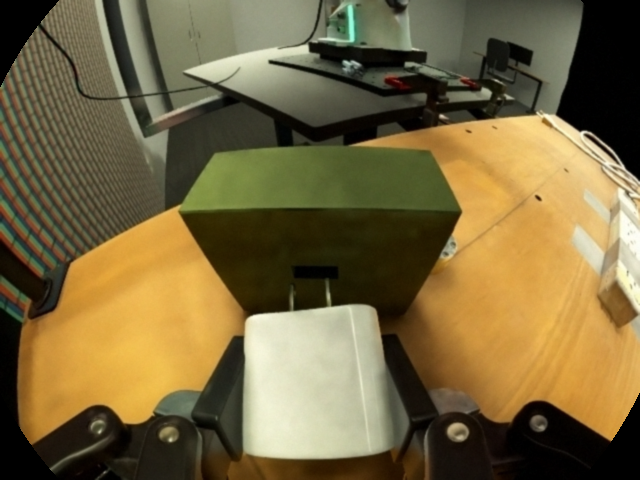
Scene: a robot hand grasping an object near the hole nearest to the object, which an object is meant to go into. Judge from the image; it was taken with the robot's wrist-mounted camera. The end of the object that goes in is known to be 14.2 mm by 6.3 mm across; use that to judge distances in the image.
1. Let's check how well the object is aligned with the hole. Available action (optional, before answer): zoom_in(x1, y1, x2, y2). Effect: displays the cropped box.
zoom_in(200, 250, 400, 450)
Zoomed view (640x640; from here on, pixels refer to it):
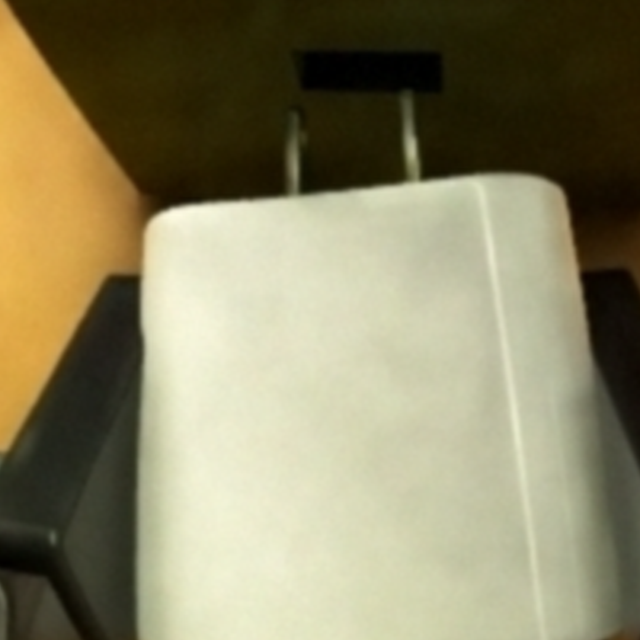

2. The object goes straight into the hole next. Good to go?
No. Swing the object's back end 7° to the left, pivoting on its leading end. Turn it 6° clockwise, as seen from its back end. Shift the object 2 mm to the right and 5 mm toward the viewer. Then guide it straight in.

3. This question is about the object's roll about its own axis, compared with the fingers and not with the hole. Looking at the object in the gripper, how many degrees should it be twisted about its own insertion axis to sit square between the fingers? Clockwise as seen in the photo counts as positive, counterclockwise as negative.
8°

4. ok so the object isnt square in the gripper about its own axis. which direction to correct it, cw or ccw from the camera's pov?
cw

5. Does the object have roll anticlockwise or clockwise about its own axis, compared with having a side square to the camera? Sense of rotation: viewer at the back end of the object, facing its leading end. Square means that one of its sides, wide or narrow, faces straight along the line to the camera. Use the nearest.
anticlockwise

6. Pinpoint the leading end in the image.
(352, 104)

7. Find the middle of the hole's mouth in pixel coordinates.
(368, 72)

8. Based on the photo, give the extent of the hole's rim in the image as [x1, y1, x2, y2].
[290, 49, 444, 93]

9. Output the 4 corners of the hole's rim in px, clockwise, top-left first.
(290, 49), (444, 52), (442, 93), (300, 90)

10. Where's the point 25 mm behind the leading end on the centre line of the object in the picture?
(364, 319)

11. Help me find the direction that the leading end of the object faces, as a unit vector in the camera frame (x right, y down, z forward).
[-0.06, -0.78, 0.62]

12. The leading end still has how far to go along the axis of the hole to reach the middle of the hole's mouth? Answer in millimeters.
2 mm

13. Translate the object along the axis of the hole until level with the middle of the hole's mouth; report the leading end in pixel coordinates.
(353, 92)

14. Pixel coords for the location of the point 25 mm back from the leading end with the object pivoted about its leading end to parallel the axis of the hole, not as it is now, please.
(335, 318)
